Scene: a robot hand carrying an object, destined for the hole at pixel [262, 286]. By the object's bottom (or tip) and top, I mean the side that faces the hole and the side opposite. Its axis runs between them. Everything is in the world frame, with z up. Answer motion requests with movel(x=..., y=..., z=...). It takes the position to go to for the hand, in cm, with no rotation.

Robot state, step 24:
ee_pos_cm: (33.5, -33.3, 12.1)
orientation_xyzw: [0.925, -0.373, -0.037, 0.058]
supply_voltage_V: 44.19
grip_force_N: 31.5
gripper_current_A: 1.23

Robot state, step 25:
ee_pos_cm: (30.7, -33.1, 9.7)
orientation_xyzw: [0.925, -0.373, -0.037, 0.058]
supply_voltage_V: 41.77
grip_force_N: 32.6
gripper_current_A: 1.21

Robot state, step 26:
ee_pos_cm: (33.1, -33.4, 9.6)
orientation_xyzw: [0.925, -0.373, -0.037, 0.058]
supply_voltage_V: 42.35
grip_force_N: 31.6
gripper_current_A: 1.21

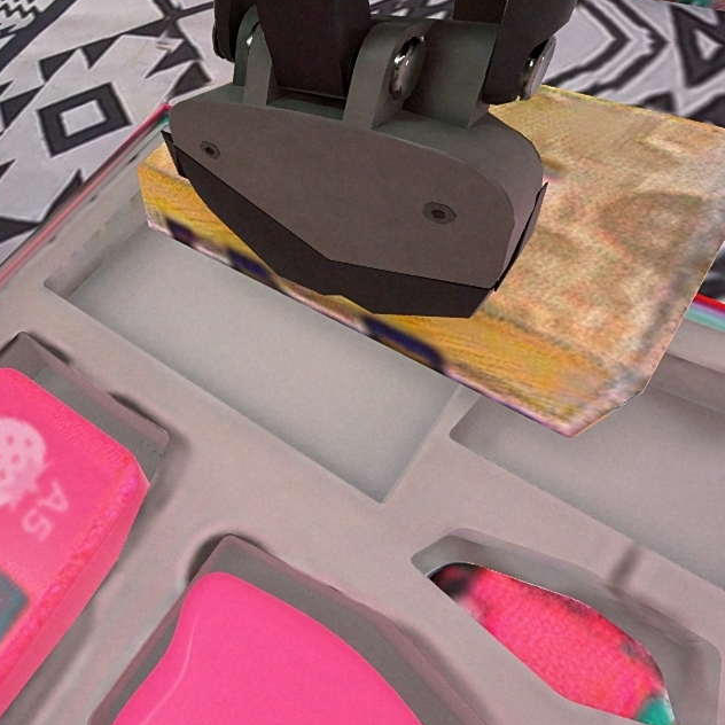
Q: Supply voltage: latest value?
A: 42.35 V
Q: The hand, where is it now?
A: (33.1, -33.4, 9.6)
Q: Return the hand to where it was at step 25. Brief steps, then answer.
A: Now at (33.1, -33.4, 9.6)
Move by (-2.4, 0.3, 0.1)
x: 33.1 - 2.4 = 30.7
y: -33.4 + 0.3 = -33.1
z: 9.6 + 0.1 = 9.7
=> movel(x=30.7, y=-33.1, z=9.7)
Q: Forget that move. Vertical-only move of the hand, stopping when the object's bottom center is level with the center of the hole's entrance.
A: movel(x=33.1, y=-33.4, z=7.1)
